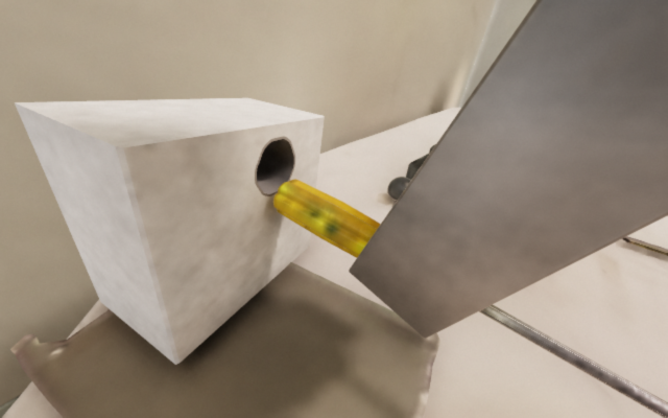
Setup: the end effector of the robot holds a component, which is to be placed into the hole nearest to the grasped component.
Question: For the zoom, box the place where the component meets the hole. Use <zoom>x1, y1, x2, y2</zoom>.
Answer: <zoom>220, 130, 390, 300</zoom>
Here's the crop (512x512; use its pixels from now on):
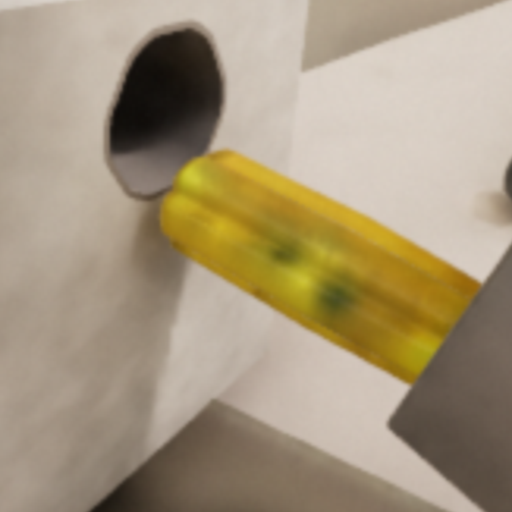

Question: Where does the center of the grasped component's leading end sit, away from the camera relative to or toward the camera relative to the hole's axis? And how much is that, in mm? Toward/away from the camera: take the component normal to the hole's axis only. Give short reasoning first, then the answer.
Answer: Leading end at (192, 195), hole at (171, 116)
Gap along the axis ≈ 2.5 mm
Pushed straight in, it lands at (173, 188)
Its miss has a component of 27.1 px away from the camera
Scale that way ≈ 5.47 px/mm
Offset = 27.1 / 5.47 = 5.0 mm
Answer: away, 5.0 mm

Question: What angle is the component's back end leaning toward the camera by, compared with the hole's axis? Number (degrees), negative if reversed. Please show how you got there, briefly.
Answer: Leading end at (192, 195)
20 mm back along its center line: (340, 279)
If it were straight, that would be at (354, 258)
The difference has a component of 4.3 px toward the camera
At about 3.42 px/mm, that's 4.3 / 3.42 = 1.3 mm
Its back end leans asin(1.3 / 20) = 4° that way, so its leading end points away from the camera
Answer: +4

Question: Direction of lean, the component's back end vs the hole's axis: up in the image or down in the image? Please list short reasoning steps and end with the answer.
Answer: Leading end at (192, 195)
20 mm back along its center line: (340, 279)
If it were straight, that would be at (354, 258)
The difference has a component of 23.4 px down in the image
At about 10.12 px/mm, that's 23.4 / 10.12 = 2.3 mm
Its back end leans asin(2.3 / 20) = 7° that way, so its leading end points up in the image
Answer: down

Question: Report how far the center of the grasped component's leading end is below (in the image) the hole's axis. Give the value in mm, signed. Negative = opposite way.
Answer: +7.1

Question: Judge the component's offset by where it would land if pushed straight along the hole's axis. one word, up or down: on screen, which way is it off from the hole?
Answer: down
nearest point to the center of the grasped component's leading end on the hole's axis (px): (190, 123)
